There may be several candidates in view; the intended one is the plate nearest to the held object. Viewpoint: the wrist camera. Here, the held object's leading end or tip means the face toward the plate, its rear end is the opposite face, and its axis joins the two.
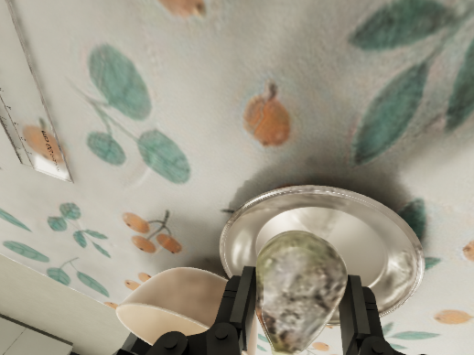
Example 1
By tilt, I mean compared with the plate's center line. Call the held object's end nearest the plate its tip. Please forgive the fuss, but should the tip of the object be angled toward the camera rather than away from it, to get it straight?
Yes
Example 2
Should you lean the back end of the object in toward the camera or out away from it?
away
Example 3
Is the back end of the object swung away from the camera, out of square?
No
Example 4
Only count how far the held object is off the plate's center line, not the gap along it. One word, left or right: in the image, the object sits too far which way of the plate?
left
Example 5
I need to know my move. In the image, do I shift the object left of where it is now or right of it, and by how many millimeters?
Right of it, 7.5 mm
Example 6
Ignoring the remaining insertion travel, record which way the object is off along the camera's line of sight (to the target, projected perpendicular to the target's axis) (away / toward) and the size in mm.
Toward, 29.1 mm
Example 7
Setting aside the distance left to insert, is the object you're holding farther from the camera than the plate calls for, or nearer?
Nearer
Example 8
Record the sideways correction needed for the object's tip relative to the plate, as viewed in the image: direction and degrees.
Right, 7°
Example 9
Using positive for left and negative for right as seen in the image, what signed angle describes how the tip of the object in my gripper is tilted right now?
7°
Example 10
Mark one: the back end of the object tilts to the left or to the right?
right
